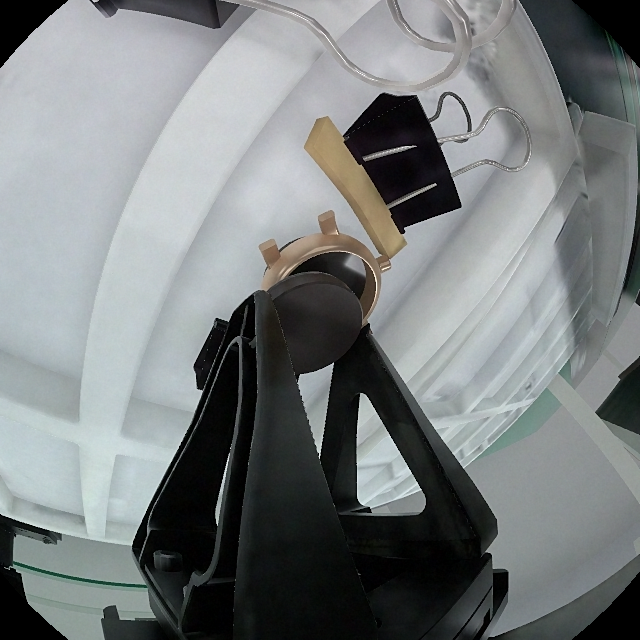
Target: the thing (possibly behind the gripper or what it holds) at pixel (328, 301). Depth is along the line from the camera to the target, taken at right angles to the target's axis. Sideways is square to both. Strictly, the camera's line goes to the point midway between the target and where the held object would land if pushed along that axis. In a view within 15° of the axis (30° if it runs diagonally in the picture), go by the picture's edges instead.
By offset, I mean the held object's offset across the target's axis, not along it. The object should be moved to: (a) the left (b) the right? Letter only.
b
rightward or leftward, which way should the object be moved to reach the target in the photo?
rightward
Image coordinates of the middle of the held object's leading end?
(303, 320)
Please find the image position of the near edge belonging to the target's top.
(302, 253)
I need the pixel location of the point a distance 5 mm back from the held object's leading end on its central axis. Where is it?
(308, 330)
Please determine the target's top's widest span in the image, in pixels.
123
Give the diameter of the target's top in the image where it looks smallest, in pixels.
95
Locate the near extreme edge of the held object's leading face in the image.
(277, 281)
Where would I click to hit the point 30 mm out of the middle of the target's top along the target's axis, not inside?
(374, 367)
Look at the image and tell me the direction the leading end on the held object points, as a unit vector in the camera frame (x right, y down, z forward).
[-0.35, -0.58, 0.74]
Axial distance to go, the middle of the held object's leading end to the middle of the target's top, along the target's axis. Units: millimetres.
2.0 mm
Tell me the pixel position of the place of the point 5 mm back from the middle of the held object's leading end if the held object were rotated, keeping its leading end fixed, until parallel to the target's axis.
(308, 330)
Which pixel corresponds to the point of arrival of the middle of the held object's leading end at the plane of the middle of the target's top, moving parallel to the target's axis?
(301, 316)
